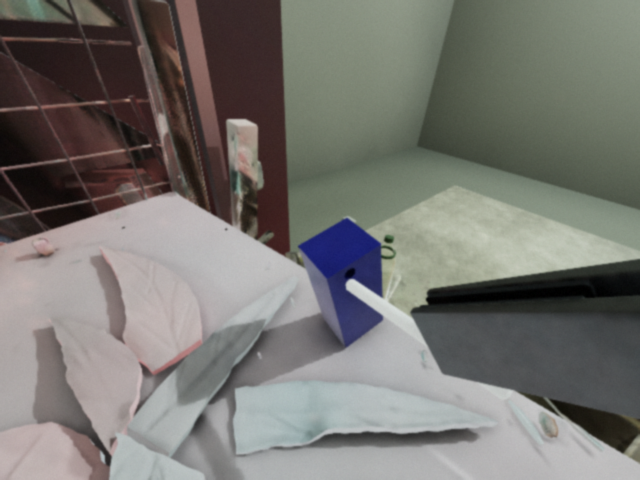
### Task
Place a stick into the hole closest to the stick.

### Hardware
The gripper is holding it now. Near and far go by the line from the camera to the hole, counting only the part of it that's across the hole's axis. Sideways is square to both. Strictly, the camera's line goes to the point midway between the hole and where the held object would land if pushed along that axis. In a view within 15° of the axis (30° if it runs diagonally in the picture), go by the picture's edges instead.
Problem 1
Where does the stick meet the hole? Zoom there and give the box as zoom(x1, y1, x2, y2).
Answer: zoom(310, 230, 410, 330)
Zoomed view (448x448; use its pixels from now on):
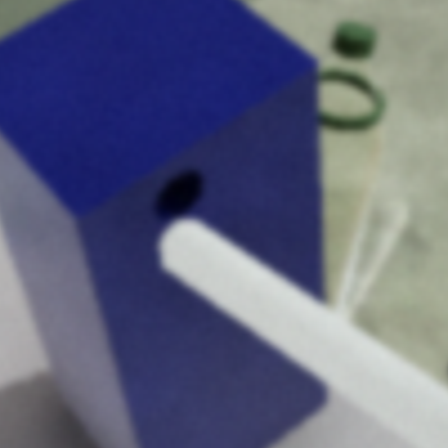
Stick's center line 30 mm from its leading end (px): (383, 383)
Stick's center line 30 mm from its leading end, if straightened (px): (340, 415)
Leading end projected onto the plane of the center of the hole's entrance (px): (152, 218)
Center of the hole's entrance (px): (179, 195)
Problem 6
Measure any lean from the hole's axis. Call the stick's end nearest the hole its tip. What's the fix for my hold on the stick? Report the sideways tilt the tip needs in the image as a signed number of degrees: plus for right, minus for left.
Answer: 11°
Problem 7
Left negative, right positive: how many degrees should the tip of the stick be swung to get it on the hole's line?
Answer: 11°
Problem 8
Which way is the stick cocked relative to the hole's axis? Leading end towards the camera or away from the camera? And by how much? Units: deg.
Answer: Towards, 9°
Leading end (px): (170, 236)
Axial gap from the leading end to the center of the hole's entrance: 3.7 mm
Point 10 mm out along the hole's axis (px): (229, 246)
